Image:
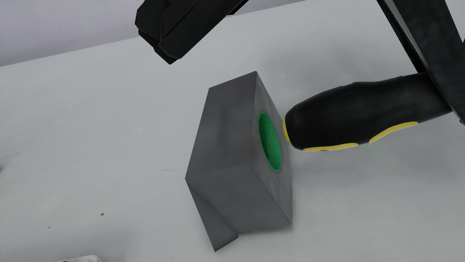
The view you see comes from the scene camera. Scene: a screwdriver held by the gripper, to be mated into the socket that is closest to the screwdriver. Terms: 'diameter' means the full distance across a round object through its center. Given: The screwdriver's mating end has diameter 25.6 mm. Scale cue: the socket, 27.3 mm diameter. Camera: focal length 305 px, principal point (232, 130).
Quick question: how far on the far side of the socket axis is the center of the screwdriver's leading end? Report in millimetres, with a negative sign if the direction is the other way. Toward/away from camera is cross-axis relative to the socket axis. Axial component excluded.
-1.5
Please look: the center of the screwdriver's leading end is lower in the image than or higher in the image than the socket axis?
higher
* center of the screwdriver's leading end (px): (284, 132)
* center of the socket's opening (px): (270, 141)
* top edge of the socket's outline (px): (262, 113)
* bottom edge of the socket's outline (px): (278, 169)
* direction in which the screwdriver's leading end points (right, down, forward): [-0.89, 0.25, 0.39]
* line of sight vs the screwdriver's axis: 77°
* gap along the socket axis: 7.9 mm
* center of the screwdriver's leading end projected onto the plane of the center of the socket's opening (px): (268, 136)
